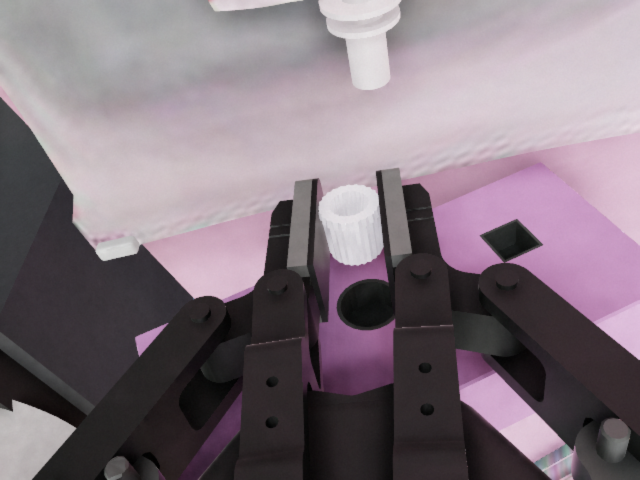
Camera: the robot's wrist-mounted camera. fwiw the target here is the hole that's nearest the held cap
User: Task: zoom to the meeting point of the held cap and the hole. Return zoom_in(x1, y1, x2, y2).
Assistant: zoom_in(230, 140, 450, 360)
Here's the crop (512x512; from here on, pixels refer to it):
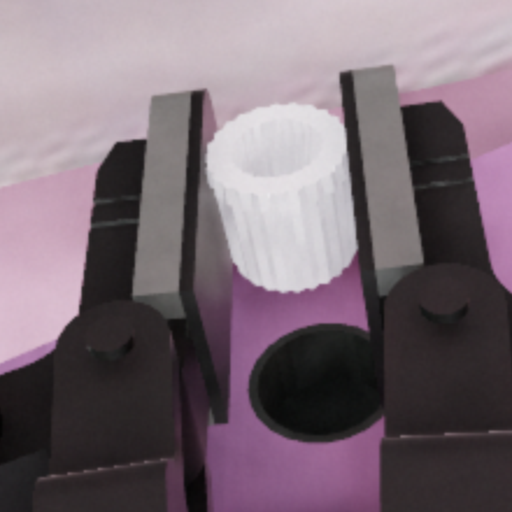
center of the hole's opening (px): (323, 381)
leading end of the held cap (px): (297, 254)
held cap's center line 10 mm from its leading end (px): (285, 194)
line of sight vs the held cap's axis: 48.1 degrees
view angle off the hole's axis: 39.6 degrees
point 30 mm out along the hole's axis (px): (288, 216)
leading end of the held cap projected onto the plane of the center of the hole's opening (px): (314, 335)
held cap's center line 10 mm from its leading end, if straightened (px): (285, 197)

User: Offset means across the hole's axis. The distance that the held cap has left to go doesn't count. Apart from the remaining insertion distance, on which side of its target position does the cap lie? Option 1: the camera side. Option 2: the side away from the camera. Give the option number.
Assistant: 2

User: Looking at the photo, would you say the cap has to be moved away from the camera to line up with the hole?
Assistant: No

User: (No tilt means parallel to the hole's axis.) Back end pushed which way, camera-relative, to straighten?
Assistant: Toward the camera.
